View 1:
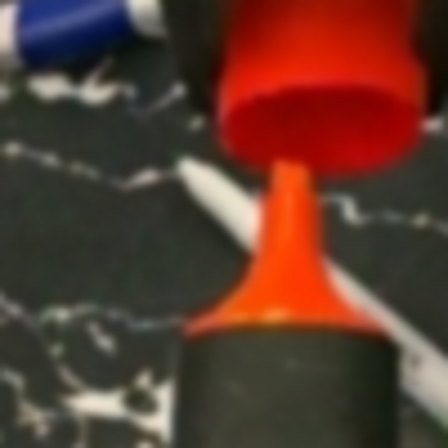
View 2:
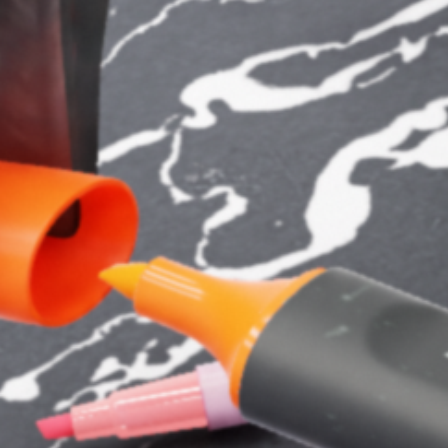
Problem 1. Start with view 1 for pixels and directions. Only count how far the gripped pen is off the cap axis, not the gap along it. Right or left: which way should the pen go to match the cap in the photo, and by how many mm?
Right, 3.6 mm

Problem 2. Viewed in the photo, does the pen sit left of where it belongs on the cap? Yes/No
Yes

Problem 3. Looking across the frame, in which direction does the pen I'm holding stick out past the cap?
To the left.

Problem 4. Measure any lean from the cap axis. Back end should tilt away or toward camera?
toward

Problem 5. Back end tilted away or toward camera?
away
